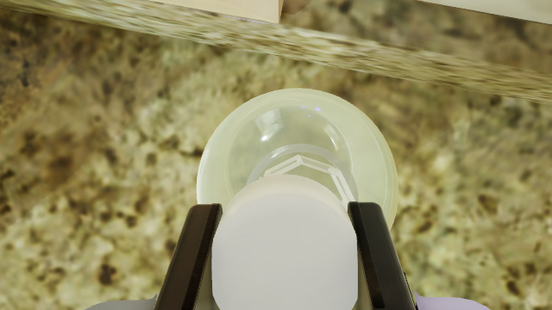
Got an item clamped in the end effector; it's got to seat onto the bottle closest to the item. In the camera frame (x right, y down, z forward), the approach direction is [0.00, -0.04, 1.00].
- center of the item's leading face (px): (285, 241)
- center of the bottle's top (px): (304, 211)
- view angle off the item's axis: 17 deg
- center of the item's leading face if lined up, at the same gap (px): (305, 213)
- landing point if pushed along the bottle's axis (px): (284, 237)
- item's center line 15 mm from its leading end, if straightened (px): (286, 257)

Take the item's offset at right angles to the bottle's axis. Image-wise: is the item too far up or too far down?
Too far down

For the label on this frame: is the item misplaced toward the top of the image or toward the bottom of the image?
Bottom

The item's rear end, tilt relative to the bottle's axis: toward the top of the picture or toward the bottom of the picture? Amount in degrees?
down, 6 deg

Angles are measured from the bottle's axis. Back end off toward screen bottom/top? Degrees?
Toward screen bottom, 6°
